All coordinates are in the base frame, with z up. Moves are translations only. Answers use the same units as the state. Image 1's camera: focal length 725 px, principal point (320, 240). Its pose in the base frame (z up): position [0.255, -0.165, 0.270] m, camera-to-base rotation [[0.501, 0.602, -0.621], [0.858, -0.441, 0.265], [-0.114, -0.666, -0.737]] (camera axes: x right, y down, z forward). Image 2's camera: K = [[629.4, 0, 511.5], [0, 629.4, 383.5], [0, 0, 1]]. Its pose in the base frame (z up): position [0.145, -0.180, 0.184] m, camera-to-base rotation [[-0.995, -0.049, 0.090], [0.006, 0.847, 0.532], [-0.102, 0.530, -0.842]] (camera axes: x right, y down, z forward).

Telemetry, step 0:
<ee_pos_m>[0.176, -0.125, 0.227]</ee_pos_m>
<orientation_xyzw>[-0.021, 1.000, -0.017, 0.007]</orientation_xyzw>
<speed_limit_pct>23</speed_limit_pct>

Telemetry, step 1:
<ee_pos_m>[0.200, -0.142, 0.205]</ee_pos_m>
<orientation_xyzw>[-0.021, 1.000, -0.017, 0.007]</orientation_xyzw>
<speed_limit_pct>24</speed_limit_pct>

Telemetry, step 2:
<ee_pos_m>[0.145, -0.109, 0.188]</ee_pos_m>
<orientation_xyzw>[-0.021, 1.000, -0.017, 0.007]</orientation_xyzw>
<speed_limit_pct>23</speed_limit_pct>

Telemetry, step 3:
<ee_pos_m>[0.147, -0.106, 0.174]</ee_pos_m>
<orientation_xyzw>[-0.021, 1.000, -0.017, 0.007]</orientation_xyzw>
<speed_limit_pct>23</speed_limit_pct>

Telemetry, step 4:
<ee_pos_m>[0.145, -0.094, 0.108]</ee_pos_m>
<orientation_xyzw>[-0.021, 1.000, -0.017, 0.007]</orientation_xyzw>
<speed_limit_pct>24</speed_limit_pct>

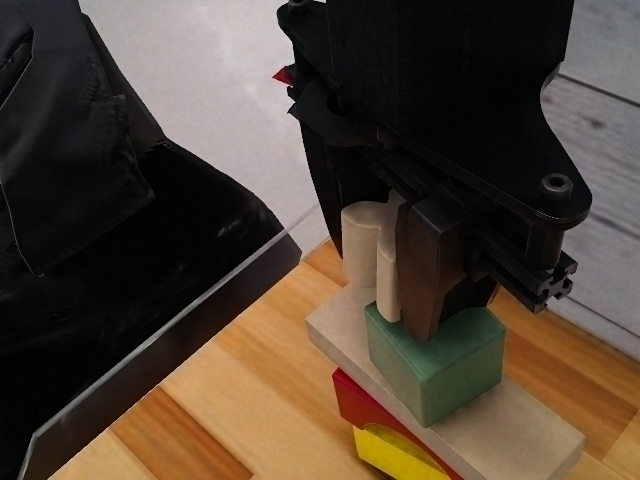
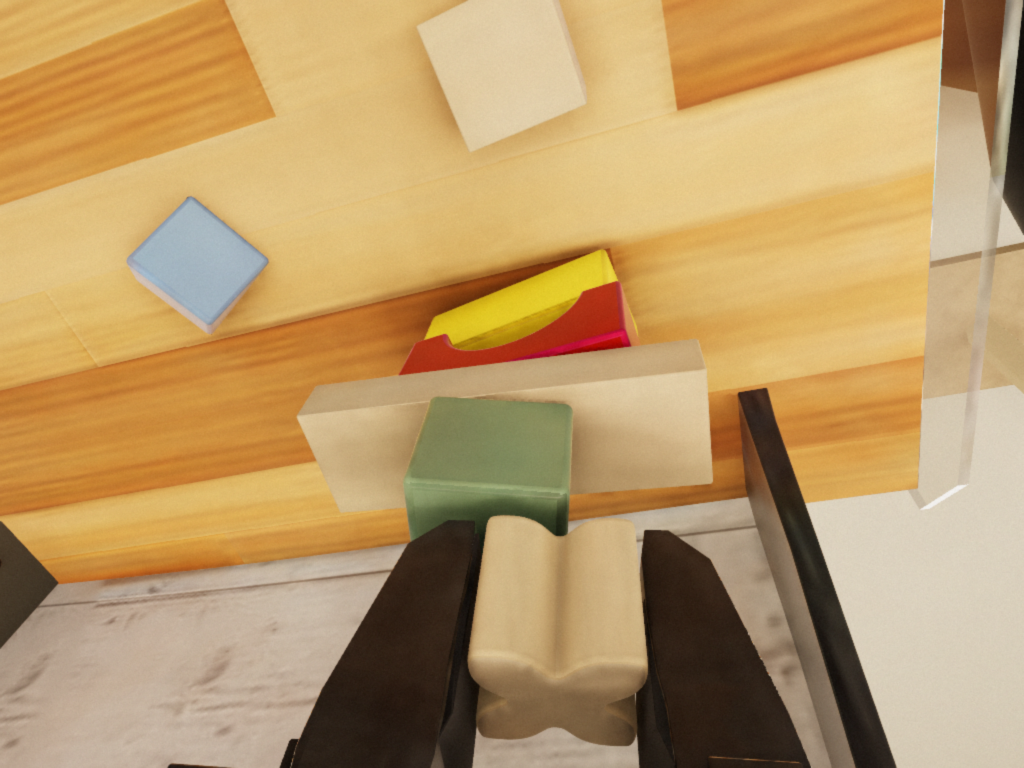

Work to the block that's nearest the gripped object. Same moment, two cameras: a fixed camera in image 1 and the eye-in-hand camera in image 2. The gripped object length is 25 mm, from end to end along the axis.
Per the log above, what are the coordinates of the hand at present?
[0.145, -0.094, 0.108]
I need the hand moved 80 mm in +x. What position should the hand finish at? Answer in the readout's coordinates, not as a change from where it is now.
[0.225, -0.094, 0.108]
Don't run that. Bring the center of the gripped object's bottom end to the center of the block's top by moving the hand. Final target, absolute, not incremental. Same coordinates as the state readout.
[0.158, -0.092, 0.105]
